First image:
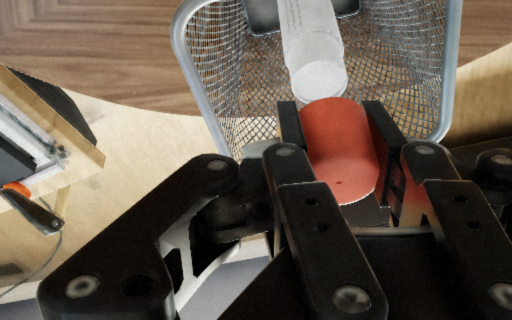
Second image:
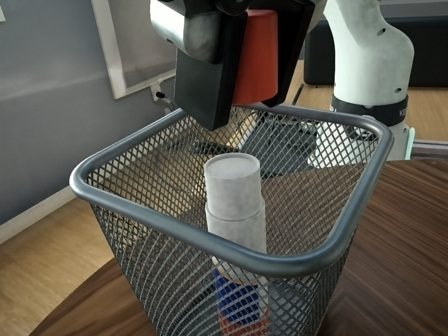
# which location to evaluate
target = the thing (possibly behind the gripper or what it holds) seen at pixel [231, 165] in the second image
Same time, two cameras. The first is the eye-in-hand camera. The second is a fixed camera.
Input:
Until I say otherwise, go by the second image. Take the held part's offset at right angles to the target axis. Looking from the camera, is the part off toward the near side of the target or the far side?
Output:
Near side
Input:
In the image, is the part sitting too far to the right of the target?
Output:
Yes
